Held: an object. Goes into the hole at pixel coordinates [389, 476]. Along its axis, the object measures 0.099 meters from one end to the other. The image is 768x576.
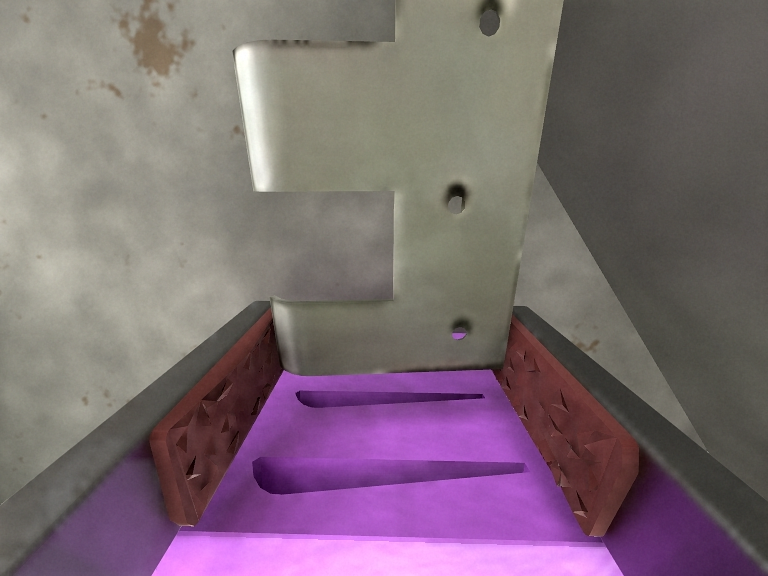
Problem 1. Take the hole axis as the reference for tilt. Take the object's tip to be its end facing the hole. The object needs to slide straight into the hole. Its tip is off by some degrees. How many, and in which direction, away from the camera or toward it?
10.6 degrees, away from the camera.
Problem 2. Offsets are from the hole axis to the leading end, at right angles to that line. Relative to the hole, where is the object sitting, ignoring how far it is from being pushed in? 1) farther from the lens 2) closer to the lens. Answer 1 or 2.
1
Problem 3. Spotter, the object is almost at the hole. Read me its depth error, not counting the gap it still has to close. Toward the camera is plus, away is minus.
-13 mm
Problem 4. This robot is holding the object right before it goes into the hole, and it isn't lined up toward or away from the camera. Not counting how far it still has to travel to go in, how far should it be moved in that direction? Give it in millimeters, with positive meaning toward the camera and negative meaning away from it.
+13 mm
